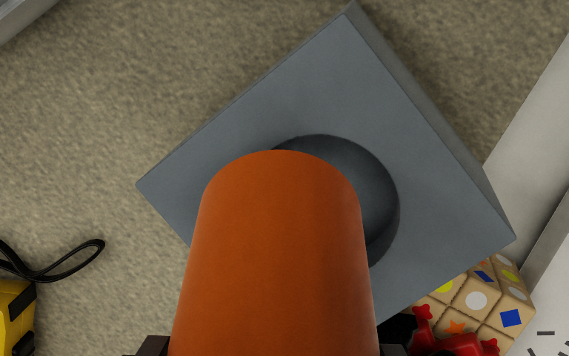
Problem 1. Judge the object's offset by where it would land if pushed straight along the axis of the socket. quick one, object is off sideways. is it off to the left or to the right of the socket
to the left

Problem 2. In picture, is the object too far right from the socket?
No

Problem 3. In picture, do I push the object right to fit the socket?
Yes

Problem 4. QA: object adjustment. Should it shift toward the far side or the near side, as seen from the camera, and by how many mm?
Far side, 2.8 mm

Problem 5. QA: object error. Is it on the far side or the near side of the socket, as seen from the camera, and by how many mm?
Near side, 2.8 mm

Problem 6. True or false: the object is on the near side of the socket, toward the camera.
True

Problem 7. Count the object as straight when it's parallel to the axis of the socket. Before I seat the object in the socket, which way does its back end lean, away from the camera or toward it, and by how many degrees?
Away from the camera, by 12 degrees.

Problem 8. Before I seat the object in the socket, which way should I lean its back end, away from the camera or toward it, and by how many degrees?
Toward the camera, by 12 degrees.

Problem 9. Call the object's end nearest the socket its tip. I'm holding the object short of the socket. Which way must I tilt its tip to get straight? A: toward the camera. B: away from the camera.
B

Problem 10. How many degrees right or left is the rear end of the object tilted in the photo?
11° right.
